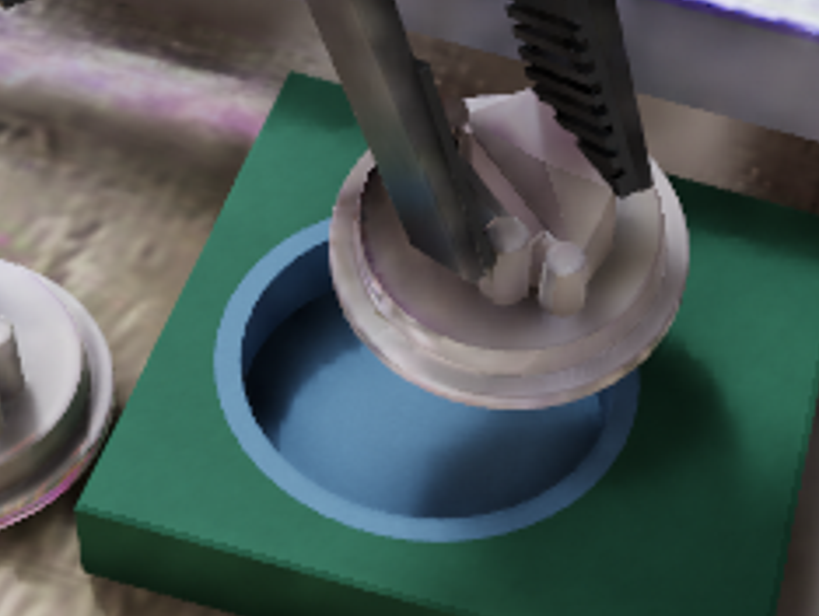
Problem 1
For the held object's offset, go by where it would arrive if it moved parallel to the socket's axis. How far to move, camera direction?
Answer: 10.3 mm toward the camera.

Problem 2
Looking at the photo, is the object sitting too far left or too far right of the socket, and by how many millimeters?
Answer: Too far right, 11.8 mm

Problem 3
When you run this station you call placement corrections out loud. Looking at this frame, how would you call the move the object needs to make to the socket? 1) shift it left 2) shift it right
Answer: 1

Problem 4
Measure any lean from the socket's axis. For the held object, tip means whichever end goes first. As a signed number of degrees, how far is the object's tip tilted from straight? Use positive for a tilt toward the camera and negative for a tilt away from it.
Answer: -9°

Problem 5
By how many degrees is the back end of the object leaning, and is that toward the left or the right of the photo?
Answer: 3°, toward the left.

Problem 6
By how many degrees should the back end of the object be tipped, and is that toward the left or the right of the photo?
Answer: 3°, toward the right.

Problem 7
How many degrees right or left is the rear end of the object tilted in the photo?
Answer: 3° left.
